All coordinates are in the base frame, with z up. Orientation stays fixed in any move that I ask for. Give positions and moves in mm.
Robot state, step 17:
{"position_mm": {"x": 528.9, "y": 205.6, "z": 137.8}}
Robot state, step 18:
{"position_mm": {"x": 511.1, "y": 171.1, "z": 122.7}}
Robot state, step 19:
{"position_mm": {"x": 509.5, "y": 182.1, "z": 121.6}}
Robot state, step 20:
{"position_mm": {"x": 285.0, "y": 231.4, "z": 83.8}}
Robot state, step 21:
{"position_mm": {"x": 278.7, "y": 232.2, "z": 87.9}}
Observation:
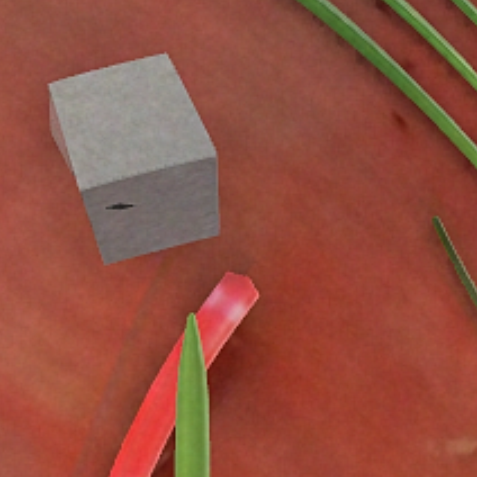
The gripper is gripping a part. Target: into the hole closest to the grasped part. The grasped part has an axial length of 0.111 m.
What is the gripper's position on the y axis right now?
232.2 mm
